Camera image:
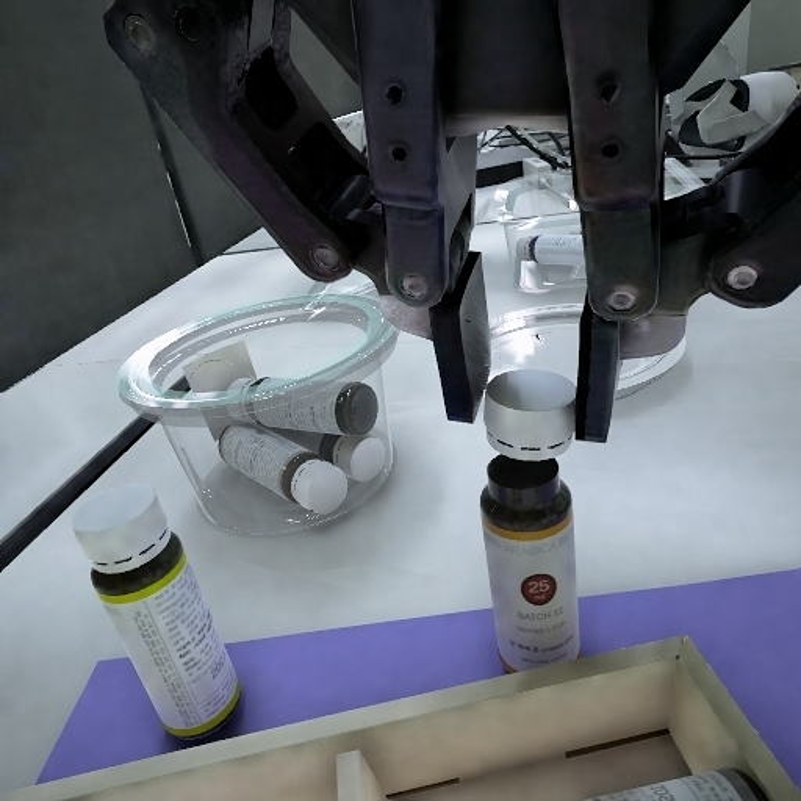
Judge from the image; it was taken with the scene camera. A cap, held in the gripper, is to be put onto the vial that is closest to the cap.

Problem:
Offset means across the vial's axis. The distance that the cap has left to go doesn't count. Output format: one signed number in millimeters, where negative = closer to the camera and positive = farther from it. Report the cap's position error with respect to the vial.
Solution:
-3
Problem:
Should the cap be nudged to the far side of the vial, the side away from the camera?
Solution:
Yes
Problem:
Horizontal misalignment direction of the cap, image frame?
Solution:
right
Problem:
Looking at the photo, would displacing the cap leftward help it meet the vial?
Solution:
Yes
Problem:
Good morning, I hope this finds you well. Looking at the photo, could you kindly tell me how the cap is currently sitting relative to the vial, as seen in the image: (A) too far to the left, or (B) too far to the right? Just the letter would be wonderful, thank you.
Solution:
B
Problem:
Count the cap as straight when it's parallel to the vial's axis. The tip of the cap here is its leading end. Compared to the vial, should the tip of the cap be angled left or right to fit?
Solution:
Right.
